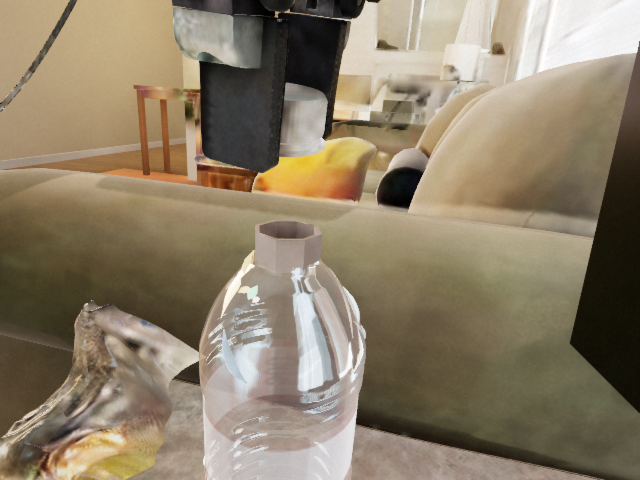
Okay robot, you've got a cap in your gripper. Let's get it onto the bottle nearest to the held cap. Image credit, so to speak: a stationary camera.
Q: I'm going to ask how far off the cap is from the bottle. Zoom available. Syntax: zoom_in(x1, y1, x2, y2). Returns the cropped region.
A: zoom_in(200, 80, 390, 270)
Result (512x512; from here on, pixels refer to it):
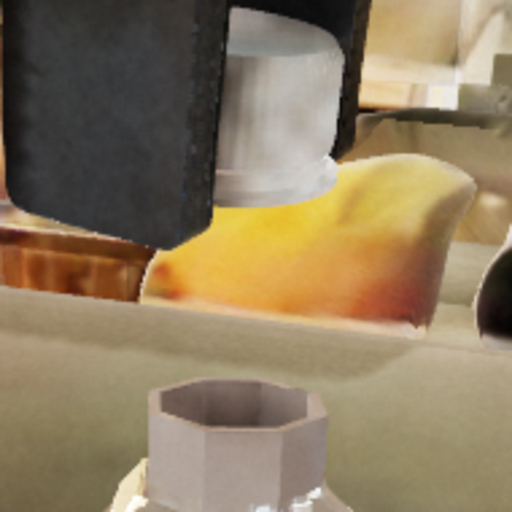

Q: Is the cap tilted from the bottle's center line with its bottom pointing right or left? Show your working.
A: Bottom at (208, 164)
10 mm back along its center line: (214, 78)
If it were straight, that would be at (210, 75)
The difference has a component of 4.0 px right
At about 8.84 px/mm, that's 4.0 / 8.84 = 0.5 mm
Its tail end leans asin(0.5 / 10) = 3° that way, so its bottom points left
=> left

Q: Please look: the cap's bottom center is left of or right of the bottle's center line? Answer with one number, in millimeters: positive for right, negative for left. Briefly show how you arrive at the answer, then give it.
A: Bottom at (208, 164), bottle at (237, 402)
Gap along the axis ≈ 30.7 mm
Pushed straight on, it lands at (201, 412)
Its miss has a component of 35.3 px left
Scale that way ≈ 7.8 px/mm
Offset = 35.3 / 7.8 = 4.5 mm
=> -4.5

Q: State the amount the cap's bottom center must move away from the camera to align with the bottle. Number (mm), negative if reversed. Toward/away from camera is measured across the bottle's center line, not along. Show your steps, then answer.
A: Bottom at (208, 164), bottle at (237, 402)
Gap along the axis ≈ 30.7 mm
Pushed straight on, it lands at (201, 412)
Its miss has a component of 11.2 px closer to the camera
Scale that way ≈ 2.4 px/mm
Offset = 11.2 / 2.4 = 4.7 mm
=> +4.7

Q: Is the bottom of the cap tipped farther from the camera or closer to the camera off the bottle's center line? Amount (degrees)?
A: farther, 11°
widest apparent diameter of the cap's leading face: 263 px
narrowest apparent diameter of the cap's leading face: 80 px
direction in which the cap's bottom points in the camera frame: [-0.12, 0.86, 0.50]
